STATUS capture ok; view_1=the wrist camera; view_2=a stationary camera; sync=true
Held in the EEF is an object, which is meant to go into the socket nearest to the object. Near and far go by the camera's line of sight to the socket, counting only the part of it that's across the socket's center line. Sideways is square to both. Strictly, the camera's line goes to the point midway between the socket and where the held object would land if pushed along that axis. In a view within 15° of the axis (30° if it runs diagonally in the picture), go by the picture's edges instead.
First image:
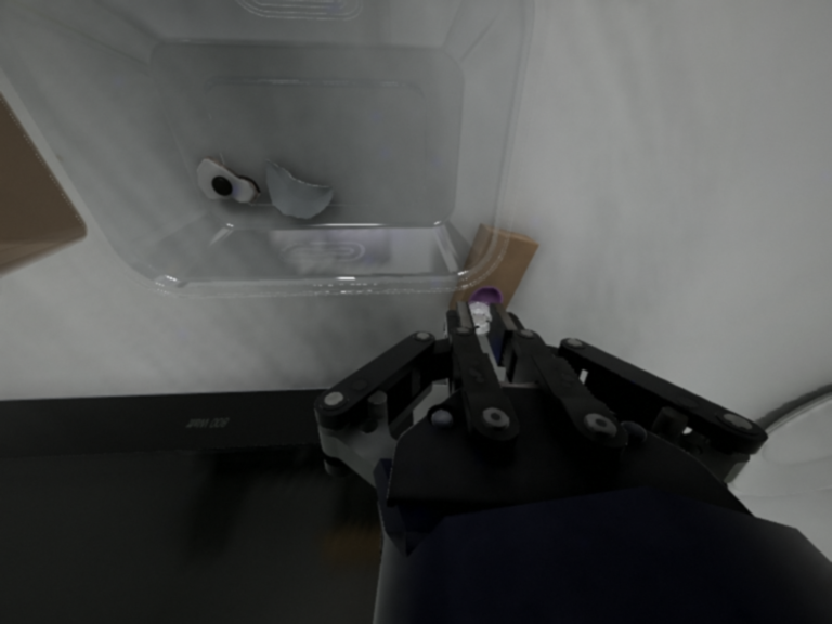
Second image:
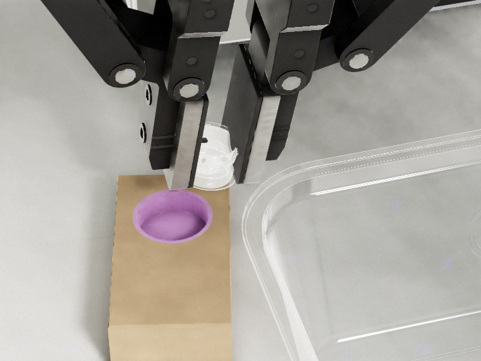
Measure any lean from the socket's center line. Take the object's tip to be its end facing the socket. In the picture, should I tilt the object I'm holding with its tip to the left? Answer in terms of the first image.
Yes
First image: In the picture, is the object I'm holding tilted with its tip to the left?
No
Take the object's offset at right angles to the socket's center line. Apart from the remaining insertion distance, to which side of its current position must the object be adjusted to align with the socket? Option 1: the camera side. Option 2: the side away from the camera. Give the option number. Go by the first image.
2
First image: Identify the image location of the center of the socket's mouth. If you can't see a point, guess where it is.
[485, 301]
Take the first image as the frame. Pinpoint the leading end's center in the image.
[477, 312]
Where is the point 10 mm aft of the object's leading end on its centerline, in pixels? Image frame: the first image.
[478, 322]
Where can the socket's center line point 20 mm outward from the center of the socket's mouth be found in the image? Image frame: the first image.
[494, 317]
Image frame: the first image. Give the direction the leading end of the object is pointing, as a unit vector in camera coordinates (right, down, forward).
[0.14, -0.58, 0.80]
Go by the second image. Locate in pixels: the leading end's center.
[204, 173]
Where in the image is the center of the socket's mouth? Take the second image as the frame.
[172, 215]
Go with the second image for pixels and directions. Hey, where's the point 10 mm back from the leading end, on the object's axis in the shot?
[210, 144]
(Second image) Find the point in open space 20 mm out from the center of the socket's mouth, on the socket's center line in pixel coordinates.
[170, 164]
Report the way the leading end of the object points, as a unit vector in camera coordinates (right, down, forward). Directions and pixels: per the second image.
[-0.18, 0.81, 0.56]
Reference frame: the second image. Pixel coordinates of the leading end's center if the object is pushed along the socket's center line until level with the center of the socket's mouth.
[206, 212]
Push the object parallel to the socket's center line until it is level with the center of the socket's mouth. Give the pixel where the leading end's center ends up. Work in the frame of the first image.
[471, 300]
